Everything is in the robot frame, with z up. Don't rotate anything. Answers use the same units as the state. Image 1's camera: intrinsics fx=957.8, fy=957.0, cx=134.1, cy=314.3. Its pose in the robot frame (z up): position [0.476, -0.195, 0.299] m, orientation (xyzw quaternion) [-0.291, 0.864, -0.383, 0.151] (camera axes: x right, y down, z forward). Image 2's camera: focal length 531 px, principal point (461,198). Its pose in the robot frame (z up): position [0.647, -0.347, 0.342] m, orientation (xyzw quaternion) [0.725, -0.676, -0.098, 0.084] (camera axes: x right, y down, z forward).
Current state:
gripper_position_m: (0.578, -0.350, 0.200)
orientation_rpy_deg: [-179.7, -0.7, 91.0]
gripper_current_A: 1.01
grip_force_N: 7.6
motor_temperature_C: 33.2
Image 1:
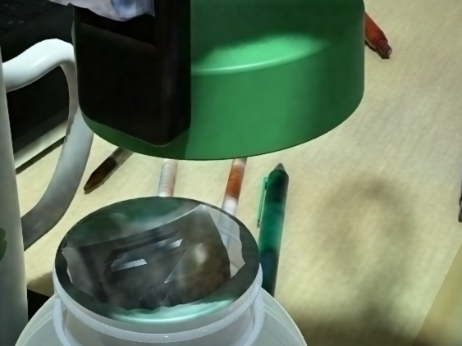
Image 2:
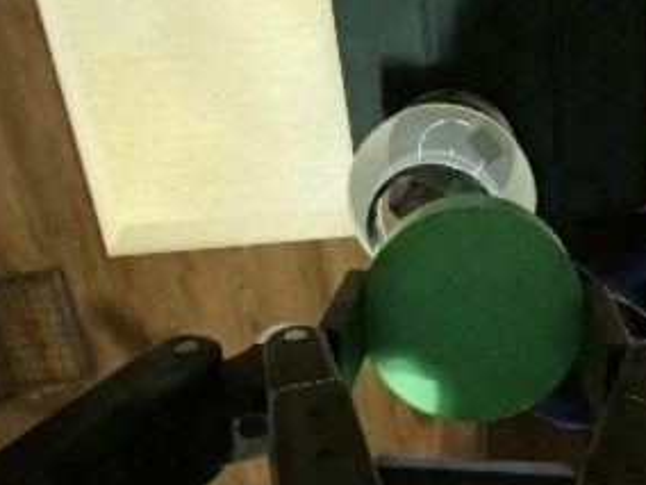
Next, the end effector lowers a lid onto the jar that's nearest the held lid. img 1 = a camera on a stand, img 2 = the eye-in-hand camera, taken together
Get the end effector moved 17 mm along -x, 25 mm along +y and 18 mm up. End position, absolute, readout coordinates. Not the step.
(0.561, -0.325, 0.218)

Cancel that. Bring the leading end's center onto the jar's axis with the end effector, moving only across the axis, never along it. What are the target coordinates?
(0.585, -0.335, 0.200)
